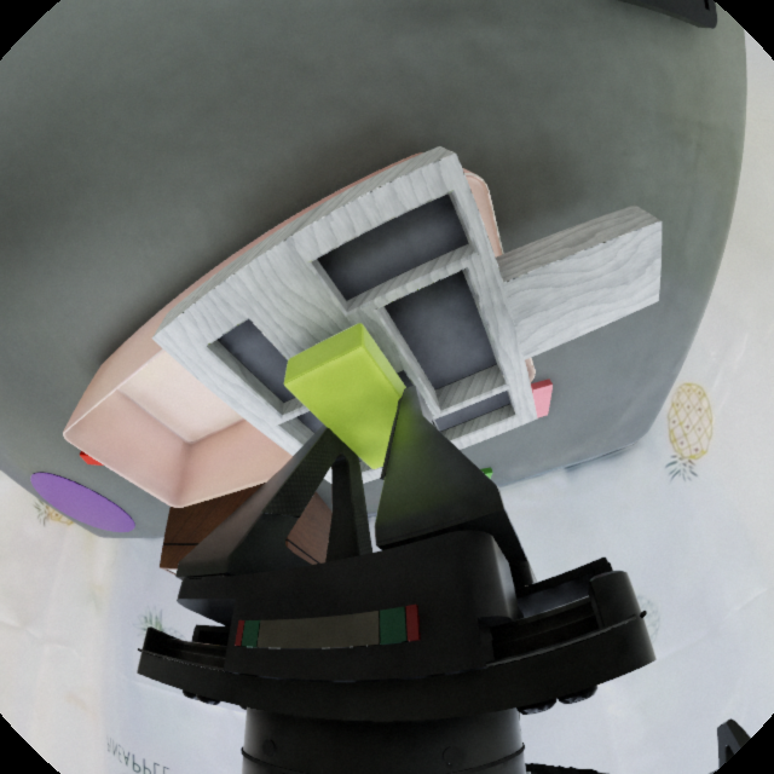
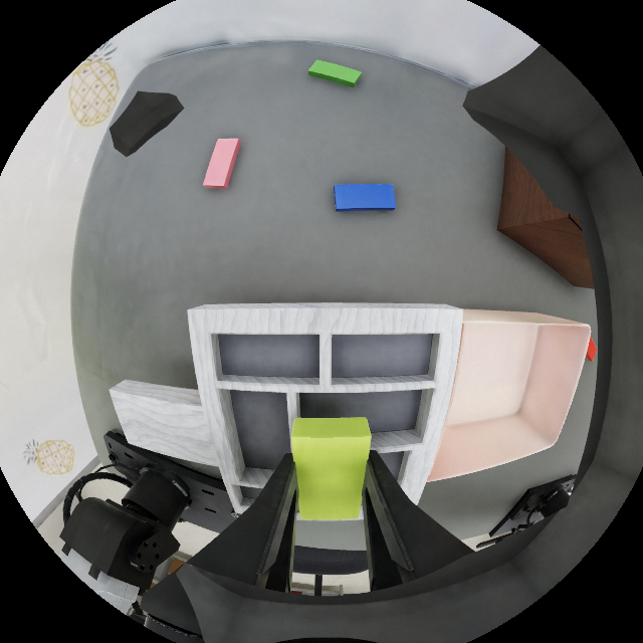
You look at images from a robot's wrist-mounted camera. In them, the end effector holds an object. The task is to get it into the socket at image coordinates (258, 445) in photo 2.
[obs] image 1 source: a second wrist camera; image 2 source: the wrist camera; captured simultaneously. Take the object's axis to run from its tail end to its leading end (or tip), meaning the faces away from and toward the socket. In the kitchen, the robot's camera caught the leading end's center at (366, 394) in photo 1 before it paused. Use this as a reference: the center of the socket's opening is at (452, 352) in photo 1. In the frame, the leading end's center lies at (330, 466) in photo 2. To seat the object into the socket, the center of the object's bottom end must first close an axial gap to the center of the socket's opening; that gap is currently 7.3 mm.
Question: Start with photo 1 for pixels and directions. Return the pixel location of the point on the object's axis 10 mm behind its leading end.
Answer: (368, 414)
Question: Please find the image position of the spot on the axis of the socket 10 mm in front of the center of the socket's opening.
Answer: (459, 371)
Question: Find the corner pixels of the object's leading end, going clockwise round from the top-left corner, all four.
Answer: (286, 358), (361, 319), (431, 423), (370, 446)
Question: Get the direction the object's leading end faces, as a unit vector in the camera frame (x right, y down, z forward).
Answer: [-0.09, -0.70, 0.71]
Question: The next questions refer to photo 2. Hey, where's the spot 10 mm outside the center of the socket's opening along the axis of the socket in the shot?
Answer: (253, 459)
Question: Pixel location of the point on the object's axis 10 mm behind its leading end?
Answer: (330, 482)
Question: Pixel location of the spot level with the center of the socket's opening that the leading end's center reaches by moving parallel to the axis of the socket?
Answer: (329, 456)
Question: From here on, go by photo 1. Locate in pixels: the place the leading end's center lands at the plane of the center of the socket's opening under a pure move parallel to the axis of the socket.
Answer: (365, 380)
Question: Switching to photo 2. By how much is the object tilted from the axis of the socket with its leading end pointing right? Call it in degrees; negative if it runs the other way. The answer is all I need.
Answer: 0
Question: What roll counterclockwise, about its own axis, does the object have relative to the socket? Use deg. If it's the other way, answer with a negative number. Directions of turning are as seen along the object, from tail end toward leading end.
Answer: 1
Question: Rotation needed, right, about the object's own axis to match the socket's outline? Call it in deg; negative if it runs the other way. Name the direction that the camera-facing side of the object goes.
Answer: 1
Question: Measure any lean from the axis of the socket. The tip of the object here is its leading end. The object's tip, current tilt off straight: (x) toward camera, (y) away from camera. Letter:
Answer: x
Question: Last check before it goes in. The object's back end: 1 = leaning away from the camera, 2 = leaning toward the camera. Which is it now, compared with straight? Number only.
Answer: 1
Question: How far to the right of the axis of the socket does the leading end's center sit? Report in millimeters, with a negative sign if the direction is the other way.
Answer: 35
